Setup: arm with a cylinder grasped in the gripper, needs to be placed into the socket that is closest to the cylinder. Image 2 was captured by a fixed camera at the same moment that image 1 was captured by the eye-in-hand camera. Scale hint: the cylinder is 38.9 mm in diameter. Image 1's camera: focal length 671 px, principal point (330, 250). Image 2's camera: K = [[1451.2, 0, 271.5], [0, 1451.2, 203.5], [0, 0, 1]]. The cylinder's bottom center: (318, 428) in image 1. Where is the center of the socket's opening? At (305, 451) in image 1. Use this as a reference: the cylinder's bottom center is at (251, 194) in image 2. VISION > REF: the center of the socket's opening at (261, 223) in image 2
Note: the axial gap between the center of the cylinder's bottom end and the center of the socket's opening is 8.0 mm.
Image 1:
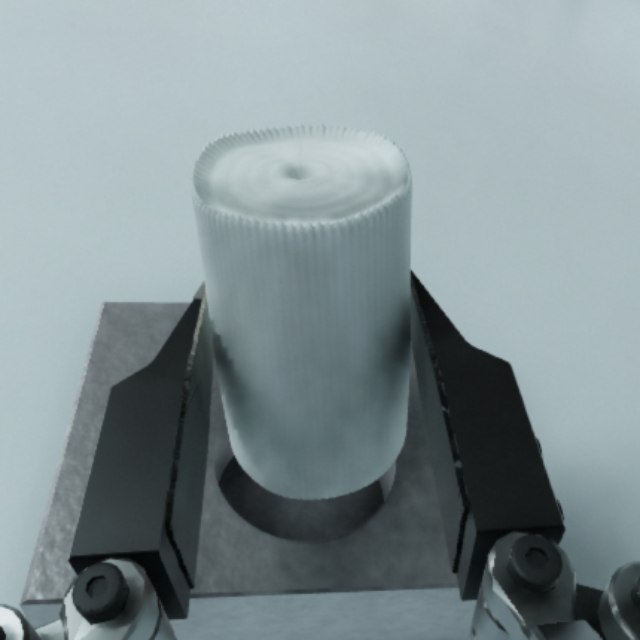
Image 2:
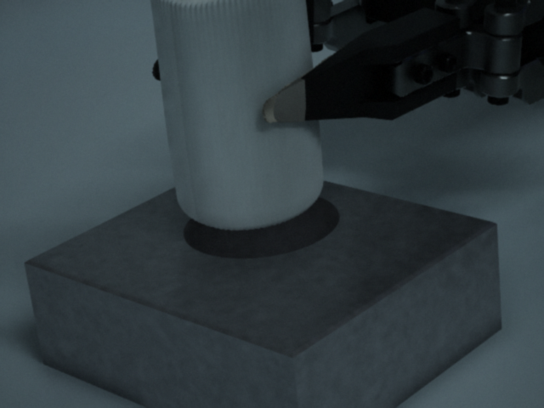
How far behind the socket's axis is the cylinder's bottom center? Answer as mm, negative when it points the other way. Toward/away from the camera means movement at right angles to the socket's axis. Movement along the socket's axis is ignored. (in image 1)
1
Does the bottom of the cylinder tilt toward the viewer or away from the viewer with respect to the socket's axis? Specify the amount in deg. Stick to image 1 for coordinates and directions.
5° toward
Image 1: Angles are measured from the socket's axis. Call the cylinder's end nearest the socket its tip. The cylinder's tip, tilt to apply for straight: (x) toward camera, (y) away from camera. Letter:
y
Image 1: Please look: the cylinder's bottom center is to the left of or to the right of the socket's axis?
Right
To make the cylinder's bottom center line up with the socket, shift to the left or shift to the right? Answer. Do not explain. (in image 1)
Left
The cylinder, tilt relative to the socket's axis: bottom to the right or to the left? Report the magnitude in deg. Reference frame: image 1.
7° right
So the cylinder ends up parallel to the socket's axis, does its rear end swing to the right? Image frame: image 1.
Yes
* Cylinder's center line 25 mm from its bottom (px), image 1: (311, 340)
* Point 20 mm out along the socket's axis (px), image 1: (311, 393)
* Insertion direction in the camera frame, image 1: [-0.08, 0.77, 0.63]
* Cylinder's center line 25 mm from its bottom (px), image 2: (241, 109)
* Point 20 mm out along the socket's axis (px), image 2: (252, 152)
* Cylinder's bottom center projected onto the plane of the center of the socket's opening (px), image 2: (254, 222)
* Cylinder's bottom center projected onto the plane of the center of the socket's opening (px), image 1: (315, 450)
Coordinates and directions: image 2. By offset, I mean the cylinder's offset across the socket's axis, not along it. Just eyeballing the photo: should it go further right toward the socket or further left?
It should go further right.
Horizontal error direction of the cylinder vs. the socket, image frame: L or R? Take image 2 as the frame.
L
